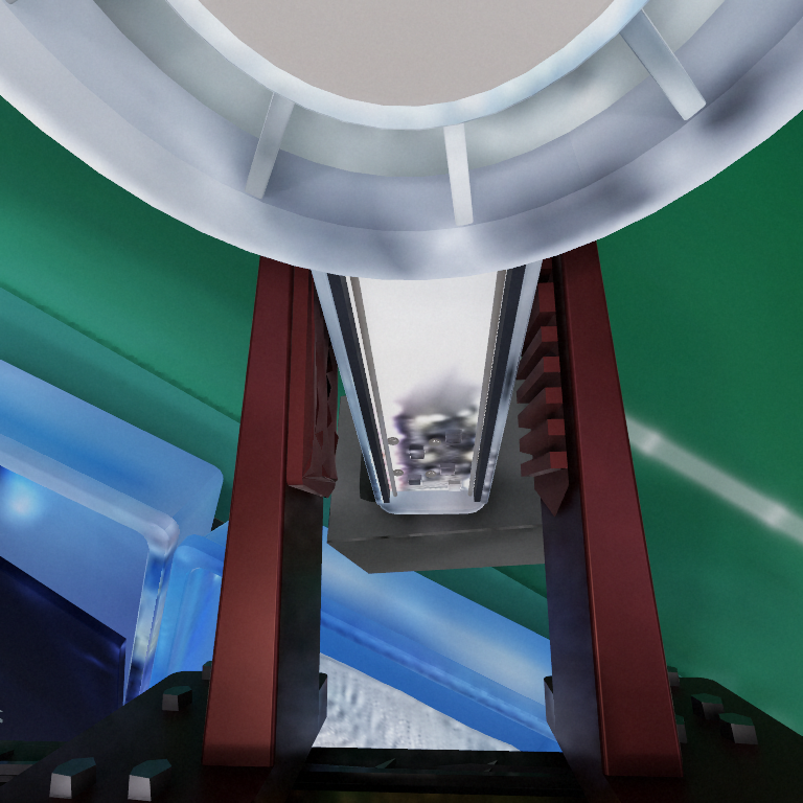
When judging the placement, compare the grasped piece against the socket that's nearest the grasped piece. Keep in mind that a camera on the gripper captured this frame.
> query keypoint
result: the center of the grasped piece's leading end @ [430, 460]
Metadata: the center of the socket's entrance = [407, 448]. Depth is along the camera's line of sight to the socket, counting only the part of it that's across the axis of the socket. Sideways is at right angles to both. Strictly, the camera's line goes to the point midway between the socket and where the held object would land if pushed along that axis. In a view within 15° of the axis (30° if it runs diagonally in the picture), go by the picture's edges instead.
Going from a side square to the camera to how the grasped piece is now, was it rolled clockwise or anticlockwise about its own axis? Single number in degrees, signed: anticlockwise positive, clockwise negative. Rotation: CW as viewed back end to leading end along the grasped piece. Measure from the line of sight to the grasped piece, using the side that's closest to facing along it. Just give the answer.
-0.3
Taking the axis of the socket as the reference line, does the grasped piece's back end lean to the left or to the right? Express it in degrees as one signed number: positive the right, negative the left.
11.2
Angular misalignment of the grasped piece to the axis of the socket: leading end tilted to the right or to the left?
Left
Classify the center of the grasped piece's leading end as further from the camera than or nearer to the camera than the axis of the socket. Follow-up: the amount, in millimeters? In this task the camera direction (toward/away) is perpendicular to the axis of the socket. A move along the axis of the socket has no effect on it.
Nearer, 11 mm
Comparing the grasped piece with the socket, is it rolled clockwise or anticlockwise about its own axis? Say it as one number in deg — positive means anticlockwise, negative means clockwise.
-0.1
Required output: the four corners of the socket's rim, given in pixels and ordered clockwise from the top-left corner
[364, 409], [454, 397], [459, 494], [358, 504]
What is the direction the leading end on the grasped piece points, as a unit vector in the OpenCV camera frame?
[0.06, 0.55, 0.83]
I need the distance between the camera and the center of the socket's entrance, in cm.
15.2 cm
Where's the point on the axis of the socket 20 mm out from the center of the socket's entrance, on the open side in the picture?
[389, 416]
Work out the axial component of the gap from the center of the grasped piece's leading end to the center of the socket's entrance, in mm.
7 mm
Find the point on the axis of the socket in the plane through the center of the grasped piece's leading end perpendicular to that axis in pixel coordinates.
[401, 437]
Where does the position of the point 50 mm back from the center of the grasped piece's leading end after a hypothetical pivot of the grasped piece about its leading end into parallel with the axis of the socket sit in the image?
[375, 354]
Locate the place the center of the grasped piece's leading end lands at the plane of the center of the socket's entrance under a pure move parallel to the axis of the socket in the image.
[436, 470]
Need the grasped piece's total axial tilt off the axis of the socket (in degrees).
12.2 degrees
